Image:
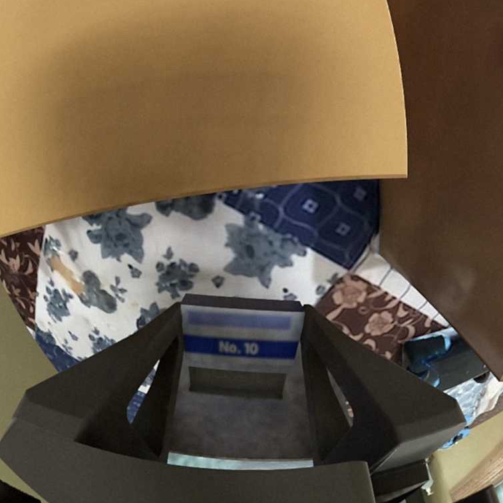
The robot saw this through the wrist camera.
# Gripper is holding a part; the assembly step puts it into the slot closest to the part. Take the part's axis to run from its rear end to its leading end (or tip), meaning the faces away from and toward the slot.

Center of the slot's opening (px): (236,383)
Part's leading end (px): (239,356)
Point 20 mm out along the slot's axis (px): (238,358)
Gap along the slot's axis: 23.9 mm
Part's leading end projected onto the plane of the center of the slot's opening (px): (236,387)
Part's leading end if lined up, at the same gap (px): (239,352)
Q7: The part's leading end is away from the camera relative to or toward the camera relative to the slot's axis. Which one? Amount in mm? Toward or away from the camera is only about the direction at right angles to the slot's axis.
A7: 2.7 mm toward
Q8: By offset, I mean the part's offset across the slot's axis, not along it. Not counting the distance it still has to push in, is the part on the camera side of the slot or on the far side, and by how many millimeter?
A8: On the camera side, 2.7 mm.
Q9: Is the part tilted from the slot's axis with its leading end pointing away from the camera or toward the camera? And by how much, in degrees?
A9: 11° toward
